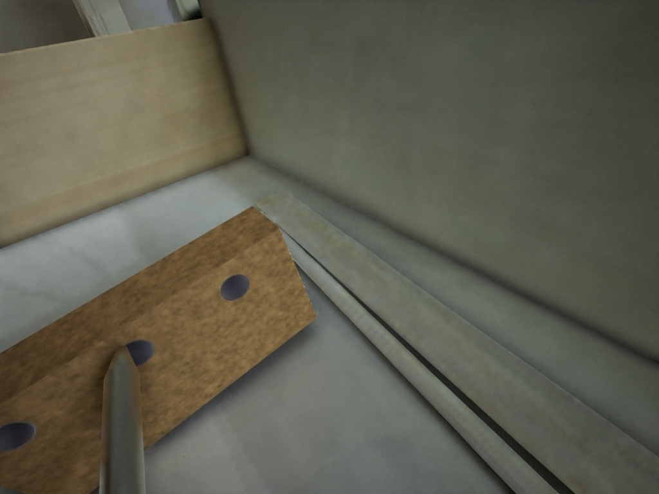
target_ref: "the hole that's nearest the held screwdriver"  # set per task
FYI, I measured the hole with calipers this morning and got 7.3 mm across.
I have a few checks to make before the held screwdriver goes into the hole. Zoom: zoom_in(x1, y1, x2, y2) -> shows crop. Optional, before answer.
zoom_in(30, 270, 230, 470)
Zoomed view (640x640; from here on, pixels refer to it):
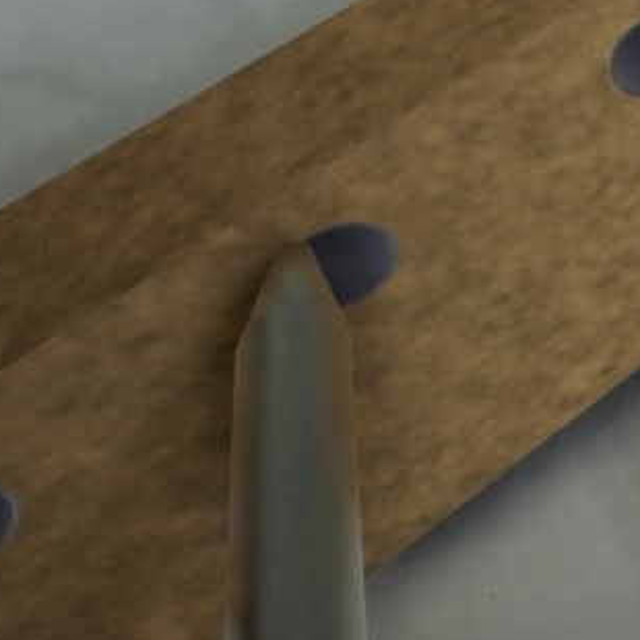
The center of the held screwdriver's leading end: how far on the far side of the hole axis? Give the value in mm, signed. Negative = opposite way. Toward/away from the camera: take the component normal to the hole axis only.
-4
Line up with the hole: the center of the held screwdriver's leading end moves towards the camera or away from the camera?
Away
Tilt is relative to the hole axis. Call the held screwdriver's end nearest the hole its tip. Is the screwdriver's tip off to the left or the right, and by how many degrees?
The right, 9°
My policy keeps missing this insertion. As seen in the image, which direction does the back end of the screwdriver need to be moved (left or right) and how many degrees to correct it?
Right, 9 degrees
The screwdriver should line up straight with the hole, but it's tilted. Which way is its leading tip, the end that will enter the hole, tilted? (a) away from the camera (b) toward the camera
b
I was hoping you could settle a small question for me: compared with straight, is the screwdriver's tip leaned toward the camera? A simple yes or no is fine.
Yes
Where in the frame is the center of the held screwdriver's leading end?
(293, 251)
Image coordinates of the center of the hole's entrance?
(339, 267)
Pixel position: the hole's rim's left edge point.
(282, 288)
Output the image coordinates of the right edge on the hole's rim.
(393, 248)
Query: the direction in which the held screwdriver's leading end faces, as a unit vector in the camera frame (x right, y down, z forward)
[-0.44, -0.55, 0.71]
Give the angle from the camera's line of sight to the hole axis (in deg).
42°
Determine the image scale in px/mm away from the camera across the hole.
10.1
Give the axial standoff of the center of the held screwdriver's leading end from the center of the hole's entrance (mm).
1 mm
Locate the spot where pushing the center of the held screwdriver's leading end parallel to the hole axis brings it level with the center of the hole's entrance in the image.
(290, 240)
